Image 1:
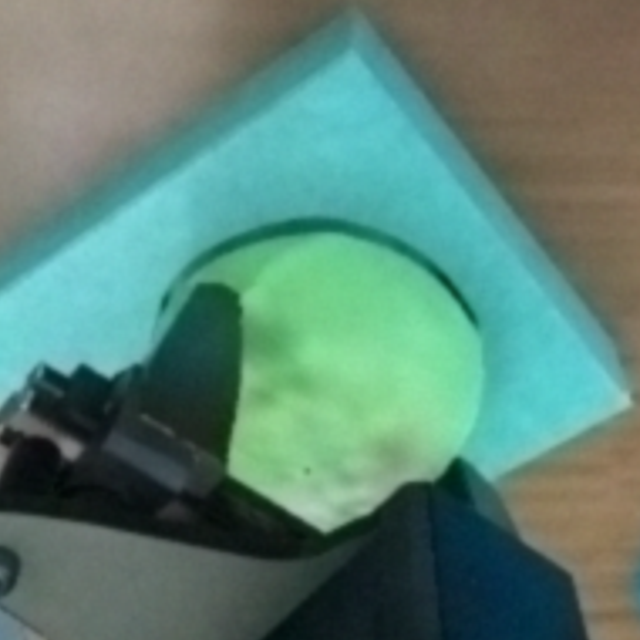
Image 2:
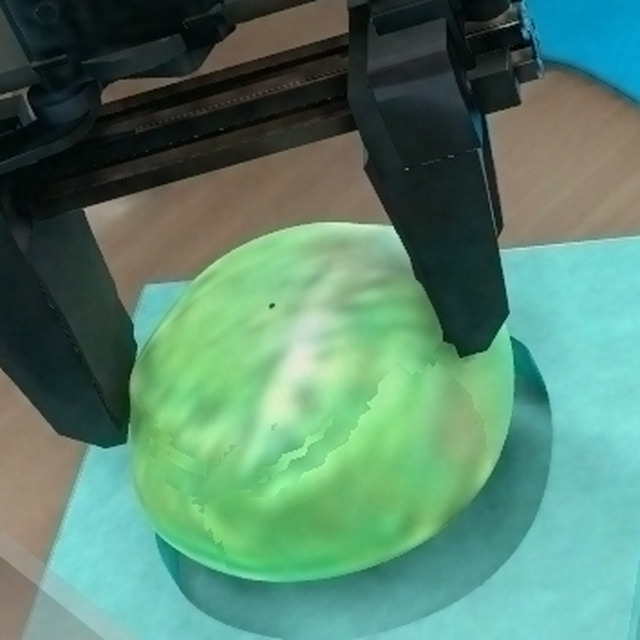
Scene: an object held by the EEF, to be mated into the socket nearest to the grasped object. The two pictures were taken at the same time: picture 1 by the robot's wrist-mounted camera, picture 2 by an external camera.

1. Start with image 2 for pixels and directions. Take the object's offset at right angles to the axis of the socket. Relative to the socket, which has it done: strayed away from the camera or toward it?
away
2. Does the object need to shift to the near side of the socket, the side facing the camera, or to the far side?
near
